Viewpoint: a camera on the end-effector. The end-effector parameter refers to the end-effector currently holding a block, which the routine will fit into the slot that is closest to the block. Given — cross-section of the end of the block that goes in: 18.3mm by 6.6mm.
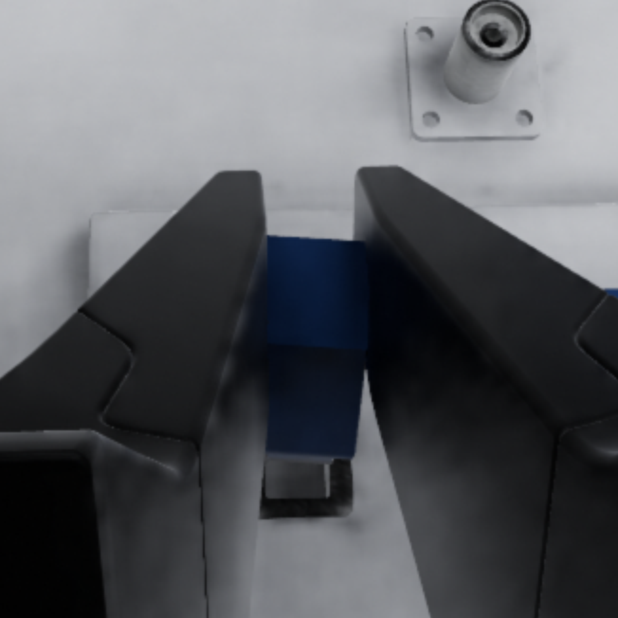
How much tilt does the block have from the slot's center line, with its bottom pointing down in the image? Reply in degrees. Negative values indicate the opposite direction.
6.9

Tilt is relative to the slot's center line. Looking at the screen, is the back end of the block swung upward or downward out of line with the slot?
upward

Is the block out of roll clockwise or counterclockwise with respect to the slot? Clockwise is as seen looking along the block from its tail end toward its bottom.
Clockwise

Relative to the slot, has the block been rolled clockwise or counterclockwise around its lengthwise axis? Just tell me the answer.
Clockwise

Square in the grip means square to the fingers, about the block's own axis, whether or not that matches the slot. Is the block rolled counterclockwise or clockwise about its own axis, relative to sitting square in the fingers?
Clockwise

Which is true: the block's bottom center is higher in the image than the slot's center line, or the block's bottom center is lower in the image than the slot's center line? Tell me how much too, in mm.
Higher, 2 mm

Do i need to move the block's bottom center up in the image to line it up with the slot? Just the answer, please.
No
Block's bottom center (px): (303, 373)
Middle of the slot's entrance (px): (295, 412)
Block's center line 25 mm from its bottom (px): (314, 296)
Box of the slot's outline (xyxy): [260, 329, 331, 499]
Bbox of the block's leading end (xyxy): [266, 288, 337, 464]
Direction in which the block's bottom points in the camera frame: [0.02, 0.43, 0.90]
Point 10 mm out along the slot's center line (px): (299, 402)
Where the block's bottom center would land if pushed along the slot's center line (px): (296, 394)
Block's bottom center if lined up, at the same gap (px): (302, 394)
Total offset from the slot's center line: 2 mm
